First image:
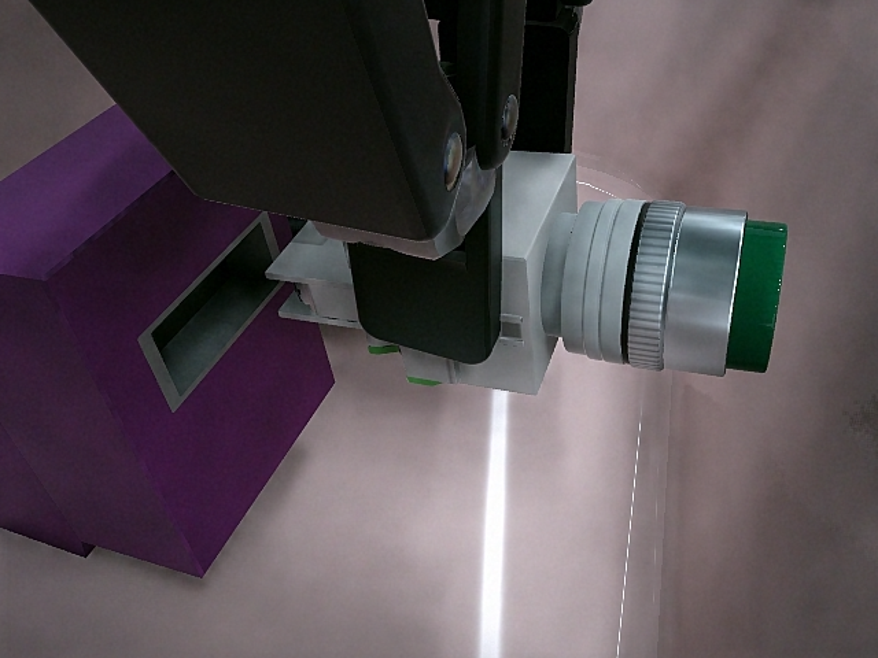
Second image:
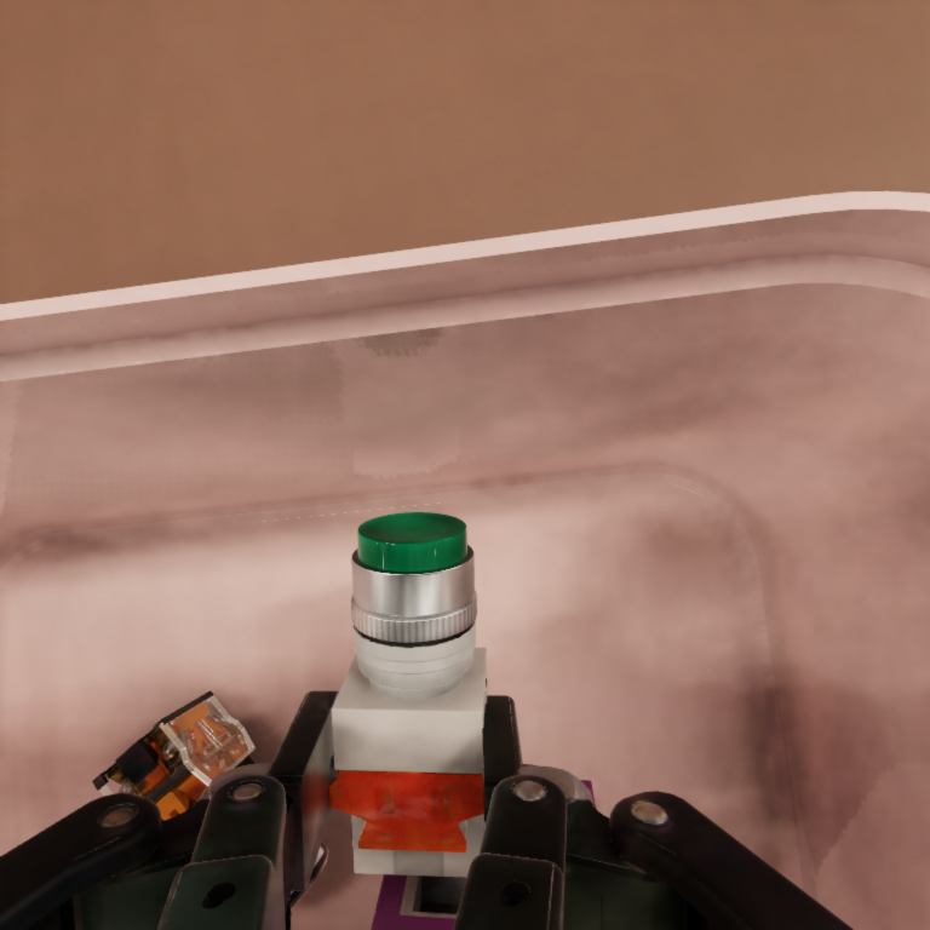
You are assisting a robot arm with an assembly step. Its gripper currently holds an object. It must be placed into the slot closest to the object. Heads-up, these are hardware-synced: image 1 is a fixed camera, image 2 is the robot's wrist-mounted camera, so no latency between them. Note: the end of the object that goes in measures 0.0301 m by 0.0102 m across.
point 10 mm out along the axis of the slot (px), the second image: (487, 855)
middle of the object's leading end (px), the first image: (310, 247)
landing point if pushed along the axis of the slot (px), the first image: (260, 241)
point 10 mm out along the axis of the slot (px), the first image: (268, 312)
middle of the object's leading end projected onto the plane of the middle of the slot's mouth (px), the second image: (421, 899)

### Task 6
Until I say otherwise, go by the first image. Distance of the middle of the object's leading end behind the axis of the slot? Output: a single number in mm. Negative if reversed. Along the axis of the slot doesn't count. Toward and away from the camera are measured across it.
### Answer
9
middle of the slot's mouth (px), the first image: (222, 305)
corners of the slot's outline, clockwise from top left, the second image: (420, 863), (556, 871), (559, 920), (412, 911)

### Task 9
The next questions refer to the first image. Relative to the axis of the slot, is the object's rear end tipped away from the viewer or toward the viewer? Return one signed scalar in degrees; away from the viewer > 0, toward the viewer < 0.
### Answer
1
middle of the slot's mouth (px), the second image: (486, 890)

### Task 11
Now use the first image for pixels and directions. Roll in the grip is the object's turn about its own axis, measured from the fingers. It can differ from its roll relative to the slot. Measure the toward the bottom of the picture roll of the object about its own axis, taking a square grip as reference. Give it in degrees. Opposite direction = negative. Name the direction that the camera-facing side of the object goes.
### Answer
-3
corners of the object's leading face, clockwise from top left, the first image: (339, 183), (349, 226), (279, 317), (263, 272)
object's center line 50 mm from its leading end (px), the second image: (416, 665)
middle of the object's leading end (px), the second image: (421, 859)
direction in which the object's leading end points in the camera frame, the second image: [0.01, 0.98, 0.20]
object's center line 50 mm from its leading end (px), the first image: (570, 276)

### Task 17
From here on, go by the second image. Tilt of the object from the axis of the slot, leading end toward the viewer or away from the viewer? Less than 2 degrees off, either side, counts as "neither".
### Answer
neither
